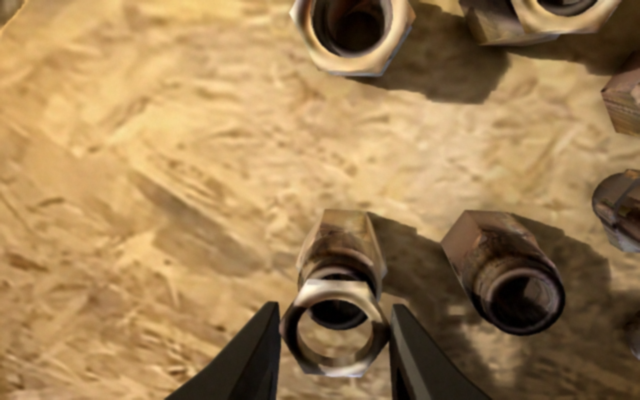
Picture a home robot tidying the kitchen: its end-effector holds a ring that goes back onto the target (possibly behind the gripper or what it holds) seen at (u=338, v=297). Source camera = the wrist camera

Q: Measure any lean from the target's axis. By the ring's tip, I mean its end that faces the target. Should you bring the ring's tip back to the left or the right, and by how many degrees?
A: The right, 2°
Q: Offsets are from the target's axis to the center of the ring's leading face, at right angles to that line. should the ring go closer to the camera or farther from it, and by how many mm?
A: closer to the camera, 1.9 mm
